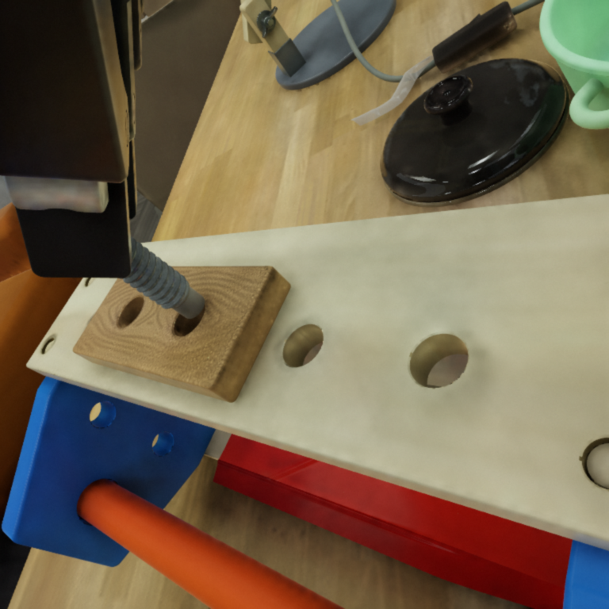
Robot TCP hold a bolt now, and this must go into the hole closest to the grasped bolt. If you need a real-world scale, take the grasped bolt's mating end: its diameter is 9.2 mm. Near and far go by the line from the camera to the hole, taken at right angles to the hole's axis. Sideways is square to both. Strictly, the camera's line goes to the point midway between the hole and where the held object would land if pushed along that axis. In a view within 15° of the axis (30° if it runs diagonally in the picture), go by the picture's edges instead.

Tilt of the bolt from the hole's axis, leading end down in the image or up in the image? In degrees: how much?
up, 1.5°
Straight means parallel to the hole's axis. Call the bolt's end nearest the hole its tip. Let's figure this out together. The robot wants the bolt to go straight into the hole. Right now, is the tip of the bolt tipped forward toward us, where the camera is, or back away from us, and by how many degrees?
Back away from us, 4.1 degrees.
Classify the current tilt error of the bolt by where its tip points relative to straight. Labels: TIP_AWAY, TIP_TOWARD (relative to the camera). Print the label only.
TIP_AWAY
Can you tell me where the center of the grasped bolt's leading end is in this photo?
(195, 307)
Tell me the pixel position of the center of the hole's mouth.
(188, 317)
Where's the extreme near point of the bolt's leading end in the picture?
(202, 312)
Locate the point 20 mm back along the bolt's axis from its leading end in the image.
(147, 273)
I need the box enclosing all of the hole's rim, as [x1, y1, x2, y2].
[172, 300, 204, 335]
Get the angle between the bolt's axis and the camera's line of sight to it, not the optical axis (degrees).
55.3°
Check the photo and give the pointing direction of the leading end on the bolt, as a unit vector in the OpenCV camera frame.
[0.53, 0.49, 0.69]
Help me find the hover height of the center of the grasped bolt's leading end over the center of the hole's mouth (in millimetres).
0.7 mm
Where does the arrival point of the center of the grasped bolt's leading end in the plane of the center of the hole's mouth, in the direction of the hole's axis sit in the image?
(197, 309)
